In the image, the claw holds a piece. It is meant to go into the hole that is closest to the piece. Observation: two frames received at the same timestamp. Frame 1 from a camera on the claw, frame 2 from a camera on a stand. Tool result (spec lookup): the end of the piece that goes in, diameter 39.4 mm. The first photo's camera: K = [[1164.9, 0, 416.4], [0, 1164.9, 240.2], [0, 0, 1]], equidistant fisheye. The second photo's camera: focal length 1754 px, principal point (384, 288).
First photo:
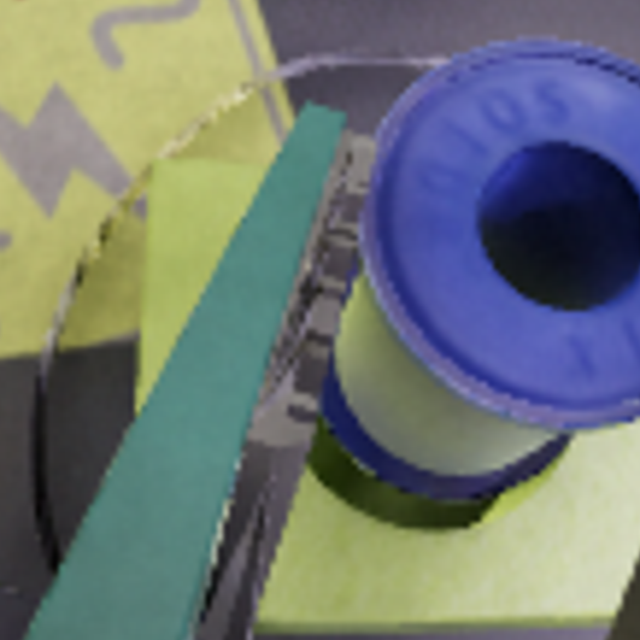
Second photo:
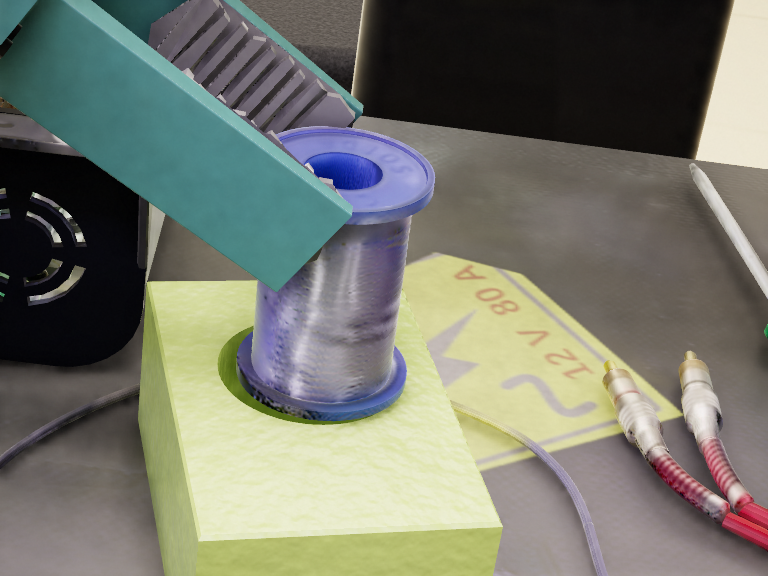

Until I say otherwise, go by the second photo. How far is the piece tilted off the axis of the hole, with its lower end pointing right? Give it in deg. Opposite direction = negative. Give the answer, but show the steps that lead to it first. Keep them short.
Lower end at (321, 371)
50 mm back along its center line: (339, 179)
If it were straight, that would be at (346, 181)
The difference has a component of 6.8 px left
At about 4.63 px/mm, that's 6.8 / 4.63 = 1.5 mm
Its upper end leans asin(1.5 / 50) = 2° that way, so its lower end points right
So: +2
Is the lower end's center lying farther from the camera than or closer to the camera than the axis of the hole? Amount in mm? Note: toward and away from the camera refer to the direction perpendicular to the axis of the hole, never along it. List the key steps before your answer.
The second photo: lower end at (321, 371), hole at (309, 369)
The first photo: lower end at (451, 359), hole at (432, 376)
Let g be the gap along the axis, d the offset away from the second photo's camera, and s the offset to the right in the second photo
s ≈ 2.8 mm
In the second photo it looks 0.0 mm out along the axis: 0.83 g + 0.56 d = 0.0
In the first photo it looks 0.4 mm across the axis (right is positive): -0.9 d - 0.43 s = 0.4
Solving: g = 1.2 mm, d = -1.8 mm
So: closer, 1.8 mm
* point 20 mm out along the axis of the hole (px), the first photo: (466, 336)
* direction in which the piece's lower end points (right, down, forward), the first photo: [-0.18, 0.33, 0.93]
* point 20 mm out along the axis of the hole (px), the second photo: (318, 297)
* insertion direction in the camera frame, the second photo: [-0.12, 0.84, 0.52]
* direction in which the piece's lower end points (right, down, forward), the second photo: [-0.10, 0.85, 0.51]
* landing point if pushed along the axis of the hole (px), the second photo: (321, 375)
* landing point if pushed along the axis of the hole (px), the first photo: (449, 361)
